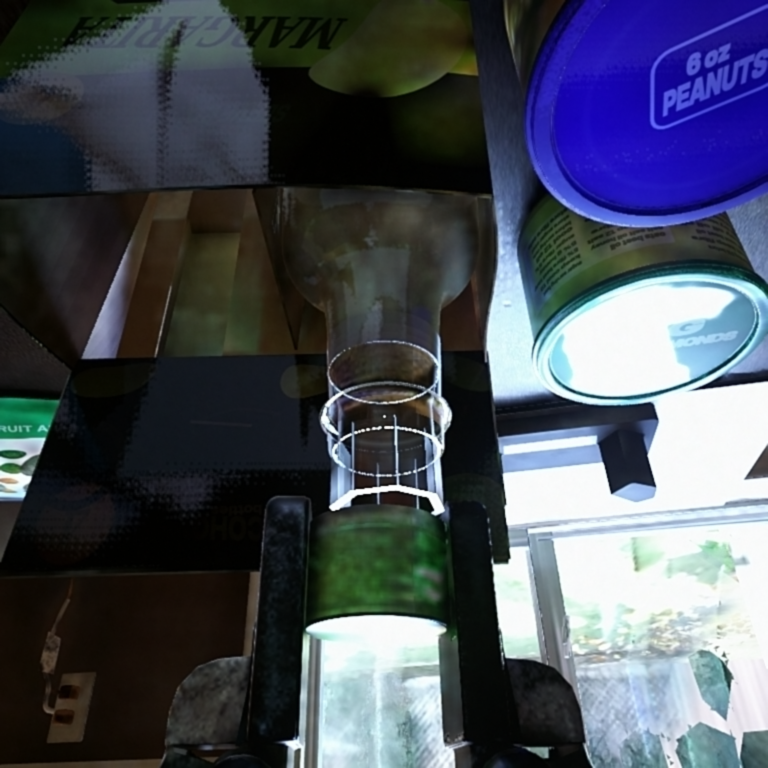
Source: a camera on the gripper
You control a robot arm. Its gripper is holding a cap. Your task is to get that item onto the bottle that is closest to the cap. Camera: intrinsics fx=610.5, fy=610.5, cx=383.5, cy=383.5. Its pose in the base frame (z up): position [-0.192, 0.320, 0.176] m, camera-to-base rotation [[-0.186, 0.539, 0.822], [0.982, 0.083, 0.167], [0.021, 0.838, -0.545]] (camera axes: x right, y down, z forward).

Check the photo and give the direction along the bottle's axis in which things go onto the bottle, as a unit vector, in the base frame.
[0.00, 0.00, -1.00]
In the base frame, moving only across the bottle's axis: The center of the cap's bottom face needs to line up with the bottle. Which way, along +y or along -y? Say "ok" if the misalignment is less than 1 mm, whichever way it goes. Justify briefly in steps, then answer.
Move right ≈ 2.2 mm, along [-0.19, 0.98, 0.00]
Move to the far side ≈ -4.7 mm, along [0.98, 0.19, 0.00]
y: 2.2 × 0.98 + -4.7 × 0.19 = 1.3 mm
=> +y
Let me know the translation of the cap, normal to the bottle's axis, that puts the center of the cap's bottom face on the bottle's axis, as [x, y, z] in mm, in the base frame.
[-5.0, 1.3, 0.0]
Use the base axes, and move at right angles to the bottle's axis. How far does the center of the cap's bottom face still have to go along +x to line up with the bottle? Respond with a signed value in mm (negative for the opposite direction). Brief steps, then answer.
Move right ≈ 2.2 mm, along [-0.19, 0.98, 0.00]
Move to the far side ≈ -4.7 mm, along [0.98, 0.19, 0.00]
x: 2.2 × -0.19 + -4.7 × 0.98 = -5.0 mm
=> -5.0
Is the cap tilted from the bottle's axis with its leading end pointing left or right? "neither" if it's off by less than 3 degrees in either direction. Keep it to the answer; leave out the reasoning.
neither
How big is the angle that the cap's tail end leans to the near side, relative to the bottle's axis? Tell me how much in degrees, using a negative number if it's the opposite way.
0
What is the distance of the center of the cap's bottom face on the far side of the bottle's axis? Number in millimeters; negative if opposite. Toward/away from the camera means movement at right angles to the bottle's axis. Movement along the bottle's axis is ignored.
4.7
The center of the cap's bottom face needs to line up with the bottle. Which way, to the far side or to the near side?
near side
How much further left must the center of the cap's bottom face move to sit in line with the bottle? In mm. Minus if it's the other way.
-2.2
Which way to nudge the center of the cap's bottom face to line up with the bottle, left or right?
right
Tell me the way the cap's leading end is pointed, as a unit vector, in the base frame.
[-0.01, 0.01, -1.00]
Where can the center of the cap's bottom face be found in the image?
x=376, y=529
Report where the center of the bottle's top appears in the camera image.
x=387, y=508
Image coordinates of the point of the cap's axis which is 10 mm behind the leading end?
x=376, y=584
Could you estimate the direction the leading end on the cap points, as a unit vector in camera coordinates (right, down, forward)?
[-0.01, -0.84, 0.54]
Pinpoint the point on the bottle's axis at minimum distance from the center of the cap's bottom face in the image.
x=388, y=520
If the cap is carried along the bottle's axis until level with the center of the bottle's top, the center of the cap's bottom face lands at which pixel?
x=376, y=518
